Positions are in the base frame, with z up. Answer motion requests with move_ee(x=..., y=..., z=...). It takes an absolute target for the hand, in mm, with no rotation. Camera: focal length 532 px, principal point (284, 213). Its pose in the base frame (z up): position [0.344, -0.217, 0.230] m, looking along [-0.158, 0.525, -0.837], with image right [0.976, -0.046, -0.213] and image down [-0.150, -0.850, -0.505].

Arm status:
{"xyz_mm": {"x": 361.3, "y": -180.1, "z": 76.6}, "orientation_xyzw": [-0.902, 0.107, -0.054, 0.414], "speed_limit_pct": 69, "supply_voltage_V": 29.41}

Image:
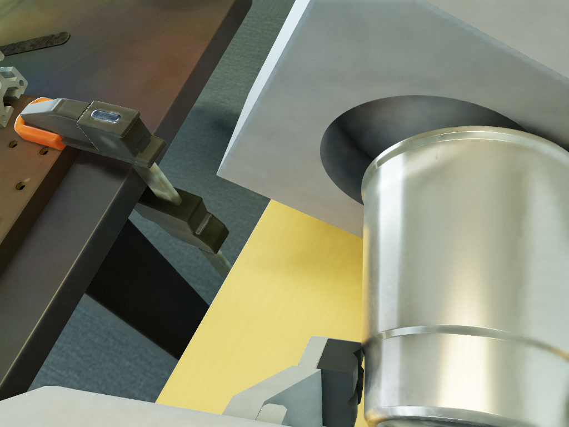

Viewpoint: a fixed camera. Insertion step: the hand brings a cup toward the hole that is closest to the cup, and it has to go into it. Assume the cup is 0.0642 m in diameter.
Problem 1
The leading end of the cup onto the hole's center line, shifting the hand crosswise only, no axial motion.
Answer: move_ee(x=349.3, y=-176.0, z=80.8)

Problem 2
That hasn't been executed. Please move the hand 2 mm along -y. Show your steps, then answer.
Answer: Now at {"x": 361.3, "y": -180.1, "z": 76.6}
Move by {"x": 0.0, "y": -2.0, "z": 0.0}
x: 361.3 + 0.0 = 361.3
y: -180.1 - 2.0 = -182.1
z: 76.6 + 0.0 = 76.6
Final answer: move_ee(x=361.3, y=-182.1, z=76.6)
